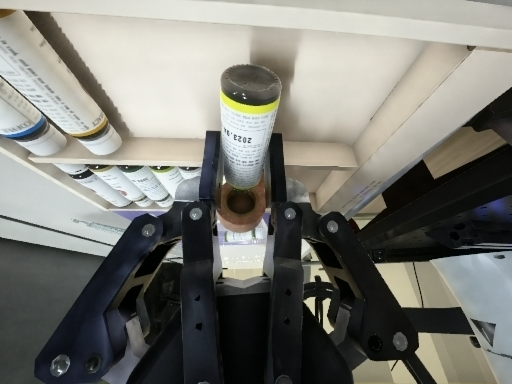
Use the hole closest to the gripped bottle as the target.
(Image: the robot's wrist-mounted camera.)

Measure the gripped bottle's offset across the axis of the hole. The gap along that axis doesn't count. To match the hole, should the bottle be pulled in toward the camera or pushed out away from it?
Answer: Pushed out

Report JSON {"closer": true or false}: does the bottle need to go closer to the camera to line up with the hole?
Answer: {"closer": false}

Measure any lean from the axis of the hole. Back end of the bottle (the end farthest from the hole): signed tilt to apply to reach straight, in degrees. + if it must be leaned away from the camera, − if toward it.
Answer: -4°

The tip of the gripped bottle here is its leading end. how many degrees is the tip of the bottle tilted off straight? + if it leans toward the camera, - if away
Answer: +4°
